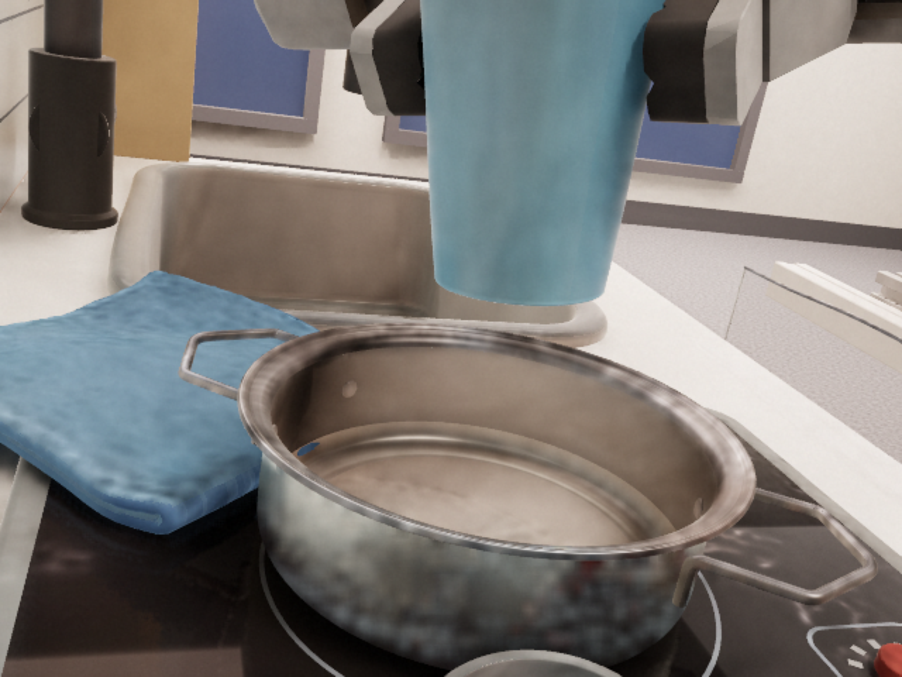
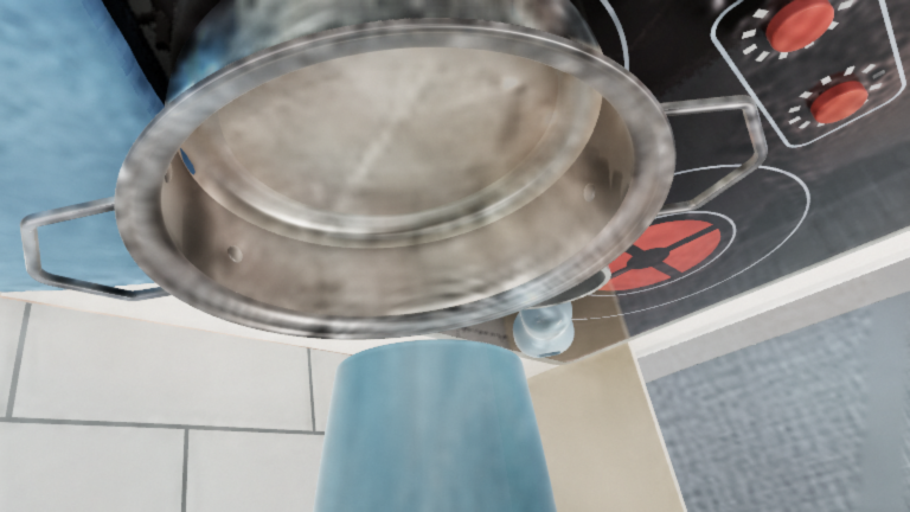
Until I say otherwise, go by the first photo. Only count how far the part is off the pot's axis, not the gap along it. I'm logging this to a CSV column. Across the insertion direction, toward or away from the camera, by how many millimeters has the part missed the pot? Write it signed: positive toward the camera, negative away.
1

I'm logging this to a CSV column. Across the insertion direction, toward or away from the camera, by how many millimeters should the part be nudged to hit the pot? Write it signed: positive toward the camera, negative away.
-1

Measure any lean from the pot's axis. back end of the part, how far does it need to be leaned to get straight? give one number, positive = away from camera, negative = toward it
-2.0°

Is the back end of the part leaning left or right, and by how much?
Left, 5.8°

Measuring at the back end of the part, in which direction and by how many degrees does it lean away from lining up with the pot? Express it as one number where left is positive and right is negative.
+5.8°

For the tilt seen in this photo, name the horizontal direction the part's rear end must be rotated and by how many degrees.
Right, 5.8°
